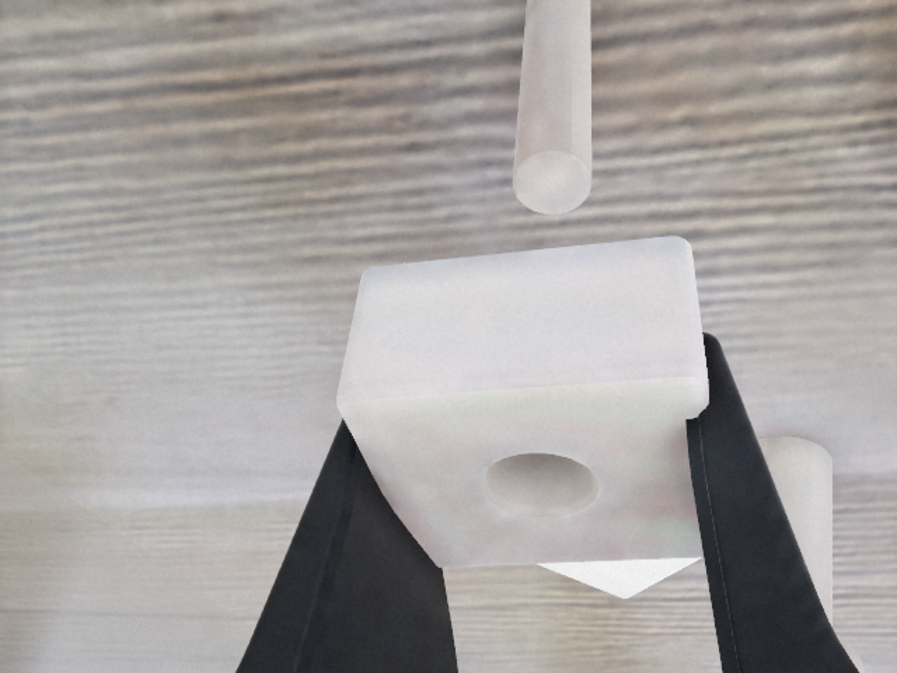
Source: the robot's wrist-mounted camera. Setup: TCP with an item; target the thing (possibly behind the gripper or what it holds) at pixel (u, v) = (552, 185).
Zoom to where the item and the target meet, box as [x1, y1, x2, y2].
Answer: [330, 90, 800, 560]
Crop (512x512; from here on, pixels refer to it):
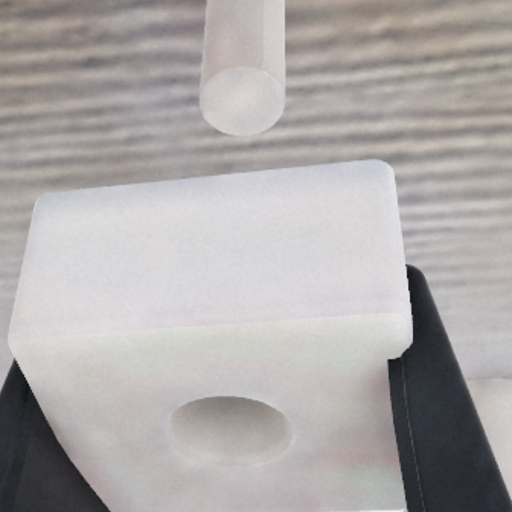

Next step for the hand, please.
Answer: Move the item 5 mm toward the viewer. Then slide it straight on.

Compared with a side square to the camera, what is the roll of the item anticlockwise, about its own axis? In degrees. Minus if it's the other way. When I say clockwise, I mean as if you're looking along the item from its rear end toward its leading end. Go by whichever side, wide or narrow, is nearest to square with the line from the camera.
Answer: +9.7

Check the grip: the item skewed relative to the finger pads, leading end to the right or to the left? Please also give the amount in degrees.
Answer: Left, 0.5°

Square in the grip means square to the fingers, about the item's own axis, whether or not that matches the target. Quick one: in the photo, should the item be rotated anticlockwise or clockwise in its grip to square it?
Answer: It should be rotated anticlockwise in its grip.
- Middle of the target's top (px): [242, 104]
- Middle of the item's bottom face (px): [232, 287]
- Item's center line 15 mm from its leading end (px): [229, 426]
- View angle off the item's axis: 49.2°
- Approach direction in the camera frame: [0.10, -0.74, 0.67]
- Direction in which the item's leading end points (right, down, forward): [0.08, -0.75, 0.66]
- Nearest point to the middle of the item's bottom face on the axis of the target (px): [237, 247]
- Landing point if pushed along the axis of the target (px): [237, 145]
